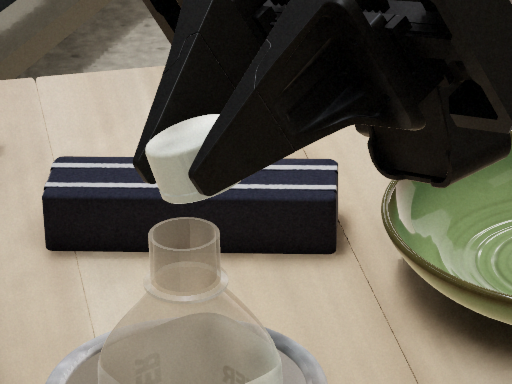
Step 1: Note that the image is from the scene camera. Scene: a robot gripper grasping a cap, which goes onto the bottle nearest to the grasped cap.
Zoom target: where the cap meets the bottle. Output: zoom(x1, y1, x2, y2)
zoom(110, 80, 330, 300)
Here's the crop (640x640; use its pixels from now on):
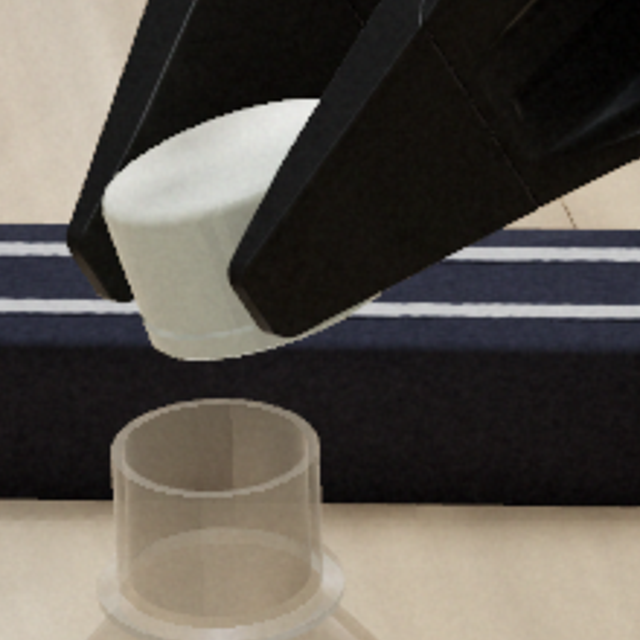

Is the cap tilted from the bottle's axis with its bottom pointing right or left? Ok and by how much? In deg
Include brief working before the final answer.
Bottom at (279, 297)
10 mm back along its center line: (252, 222)
If it were straight, that would be at (277, 221)
The difference has a component of 24.8 px left
At about 8.44 px/mm, that's 24.8 / 8.44 = 2.9 mm
Its upper end leans asin(2.9 / 10) = 17° that way, so its bottom points right
So: right, 17°

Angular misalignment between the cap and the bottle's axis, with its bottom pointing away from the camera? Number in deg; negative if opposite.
-6

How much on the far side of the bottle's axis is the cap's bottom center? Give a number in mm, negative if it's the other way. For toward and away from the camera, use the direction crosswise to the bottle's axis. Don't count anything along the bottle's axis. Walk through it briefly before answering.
Bottom at (279, 297), bottle at (215, 446)
Gap along the axis ≈ 16.0 mm
Pushed straight on, it lands at (283, 416)
Its miss has a component of 28.3 px farther from the camera
Scale that way ≈ 3.9 px/mm
Offset = 28.3 / 3.9 = 7.3 mm
So: 7.3

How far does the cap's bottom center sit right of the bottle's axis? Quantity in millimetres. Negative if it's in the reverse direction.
8.4
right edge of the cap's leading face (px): (408, 255)
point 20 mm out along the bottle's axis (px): (209, 297)
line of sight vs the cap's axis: 70°
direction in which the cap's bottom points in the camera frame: [0.32, 0.88, 0.35]
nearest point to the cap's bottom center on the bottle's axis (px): (210, 327)
